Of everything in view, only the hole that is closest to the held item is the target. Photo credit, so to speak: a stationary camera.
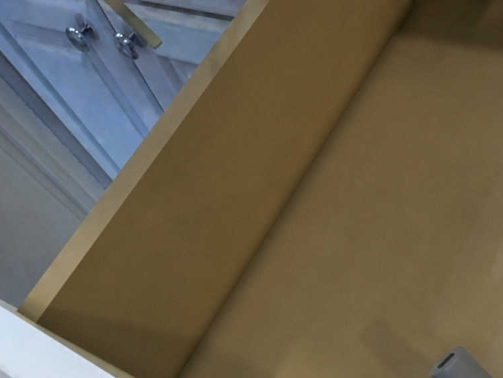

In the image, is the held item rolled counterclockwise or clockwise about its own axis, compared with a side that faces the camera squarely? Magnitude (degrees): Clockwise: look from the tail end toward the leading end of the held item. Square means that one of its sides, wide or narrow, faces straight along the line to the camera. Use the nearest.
Hard to tell from this view: probably between 5 degrees counterclockwise and 41 degrees counterclockwise. I'd look again from closer, or from another side.
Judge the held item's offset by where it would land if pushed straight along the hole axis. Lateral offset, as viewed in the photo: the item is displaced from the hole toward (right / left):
Right
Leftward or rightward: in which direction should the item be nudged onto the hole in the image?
Leftward
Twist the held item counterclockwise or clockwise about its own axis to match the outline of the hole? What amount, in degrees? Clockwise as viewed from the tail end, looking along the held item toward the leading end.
Unclear from this view: somewhere between 28 degrees clockwise and 8 degrees counterclockwise. I'd look again from closer, or from another side.
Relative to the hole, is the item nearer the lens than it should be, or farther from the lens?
Farther
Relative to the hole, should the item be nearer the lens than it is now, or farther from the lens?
Nearer
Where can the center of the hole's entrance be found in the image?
(445, 360)
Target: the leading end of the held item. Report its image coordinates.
(158, 45)
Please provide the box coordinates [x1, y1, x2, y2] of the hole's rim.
[437, 353, 454, 368]
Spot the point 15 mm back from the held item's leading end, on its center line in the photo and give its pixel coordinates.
(130, 17)
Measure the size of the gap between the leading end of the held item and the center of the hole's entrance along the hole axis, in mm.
163.6
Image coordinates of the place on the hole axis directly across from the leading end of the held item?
(148, 45)
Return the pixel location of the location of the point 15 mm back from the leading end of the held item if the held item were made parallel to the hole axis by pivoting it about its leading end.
(132, 18)
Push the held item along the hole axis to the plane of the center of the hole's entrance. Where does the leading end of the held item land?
(449, 353)
